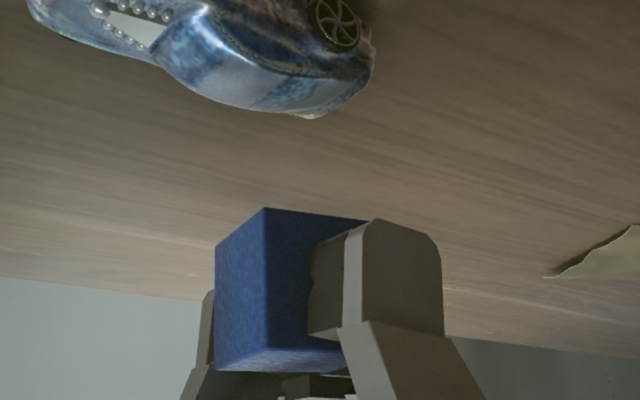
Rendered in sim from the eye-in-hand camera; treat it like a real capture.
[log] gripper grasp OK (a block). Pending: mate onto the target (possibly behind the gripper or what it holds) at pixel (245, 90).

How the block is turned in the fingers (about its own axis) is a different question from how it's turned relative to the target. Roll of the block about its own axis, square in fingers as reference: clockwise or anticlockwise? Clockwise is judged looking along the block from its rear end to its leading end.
Anticlockwise
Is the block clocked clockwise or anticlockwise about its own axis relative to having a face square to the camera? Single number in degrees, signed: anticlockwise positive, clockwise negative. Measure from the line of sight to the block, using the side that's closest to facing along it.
-27
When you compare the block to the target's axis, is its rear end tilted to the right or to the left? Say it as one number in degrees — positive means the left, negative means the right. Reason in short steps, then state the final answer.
Leading end at (296, 234)
20 mm back along its center line: (299, 336)
If it were straight, that would be at (298, 336)
The difference has a component of 1.7 px to the right
At about 5.38 px/mm, that's 1.7 / 5.38 = 0.3 mm
Its rear end leans asin(0.3 / 20) = 1° that way, so its leading end points to the left
Answer: -1
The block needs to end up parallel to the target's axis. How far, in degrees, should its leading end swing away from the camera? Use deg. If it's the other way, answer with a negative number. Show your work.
If it were straight, the block would be seen about 71° from end-on
It's seen about 72° from end-on
Its rear end leans 72 - 71 = 1° further from the camera, so its leading end points nearer to the camera
Answer: 1
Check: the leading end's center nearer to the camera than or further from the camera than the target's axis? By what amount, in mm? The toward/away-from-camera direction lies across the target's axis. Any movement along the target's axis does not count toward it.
Nearer, 3.5 mm
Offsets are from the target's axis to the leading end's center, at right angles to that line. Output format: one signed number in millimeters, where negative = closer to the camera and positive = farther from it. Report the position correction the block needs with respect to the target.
3.5
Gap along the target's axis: 34.3 mm
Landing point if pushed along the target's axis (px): (293, 82)
